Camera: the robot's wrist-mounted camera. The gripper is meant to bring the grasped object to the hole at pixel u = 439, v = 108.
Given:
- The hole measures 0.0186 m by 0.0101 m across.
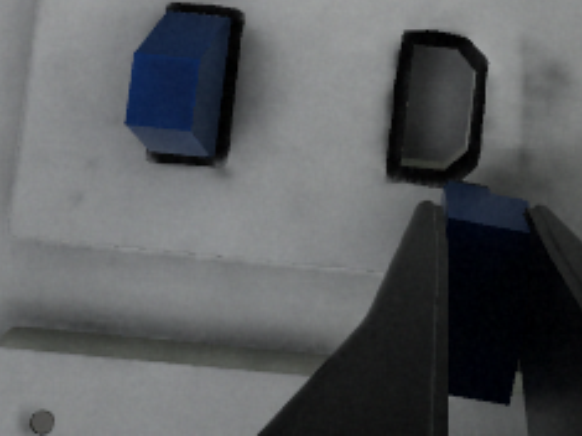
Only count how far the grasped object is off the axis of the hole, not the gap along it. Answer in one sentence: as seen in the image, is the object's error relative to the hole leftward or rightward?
Its error is rightward.
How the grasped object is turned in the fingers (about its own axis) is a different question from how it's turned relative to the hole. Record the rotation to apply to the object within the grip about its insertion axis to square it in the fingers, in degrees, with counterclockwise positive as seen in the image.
+8°
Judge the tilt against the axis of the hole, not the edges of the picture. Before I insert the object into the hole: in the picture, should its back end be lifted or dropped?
Lifted
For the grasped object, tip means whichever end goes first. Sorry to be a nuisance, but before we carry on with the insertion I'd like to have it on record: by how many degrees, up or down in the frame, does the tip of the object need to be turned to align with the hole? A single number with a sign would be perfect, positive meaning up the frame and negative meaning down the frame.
-4°
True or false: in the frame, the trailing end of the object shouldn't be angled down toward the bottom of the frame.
True
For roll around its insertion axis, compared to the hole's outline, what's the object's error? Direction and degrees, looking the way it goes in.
Clockwise 5°
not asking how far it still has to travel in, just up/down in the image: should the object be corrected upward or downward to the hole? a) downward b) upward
b
